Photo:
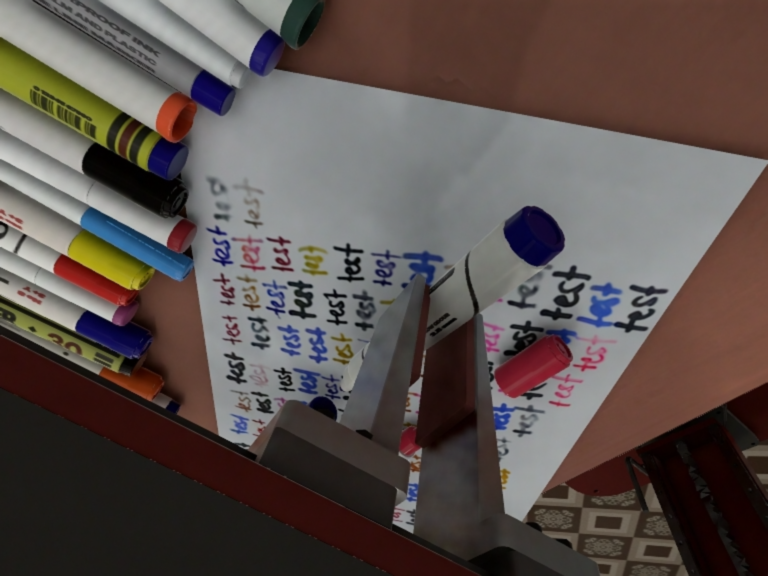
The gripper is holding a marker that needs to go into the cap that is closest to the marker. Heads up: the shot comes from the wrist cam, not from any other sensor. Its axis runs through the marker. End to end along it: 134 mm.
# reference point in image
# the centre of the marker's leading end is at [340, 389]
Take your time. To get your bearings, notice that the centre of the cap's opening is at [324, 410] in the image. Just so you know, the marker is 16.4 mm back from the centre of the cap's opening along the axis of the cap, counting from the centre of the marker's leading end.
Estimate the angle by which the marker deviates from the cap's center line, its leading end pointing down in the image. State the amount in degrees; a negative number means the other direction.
0
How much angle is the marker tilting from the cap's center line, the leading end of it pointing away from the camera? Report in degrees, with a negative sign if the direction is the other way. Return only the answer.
16
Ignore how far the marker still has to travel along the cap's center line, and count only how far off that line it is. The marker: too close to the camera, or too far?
Too far
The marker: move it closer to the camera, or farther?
Closer
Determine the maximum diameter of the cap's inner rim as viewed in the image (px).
27
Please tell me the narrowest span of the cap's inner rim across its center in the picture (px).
21
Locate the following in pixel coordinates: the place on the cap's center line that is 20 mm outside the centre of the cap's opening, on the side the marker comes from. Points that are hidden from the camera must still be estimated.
[346, 392]
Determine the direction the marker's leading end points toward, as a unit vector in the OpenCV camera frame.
[-0.46, 0.48, 0.75]
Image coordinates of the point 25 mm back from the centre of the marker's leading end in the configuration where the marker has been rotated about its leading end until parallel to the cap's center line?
[371, 364]
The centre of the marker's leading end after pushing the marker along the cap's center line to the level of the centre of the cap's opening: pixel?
[323, 403]
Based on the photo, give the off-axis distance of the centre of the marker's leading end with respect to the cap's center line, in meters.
0.0035
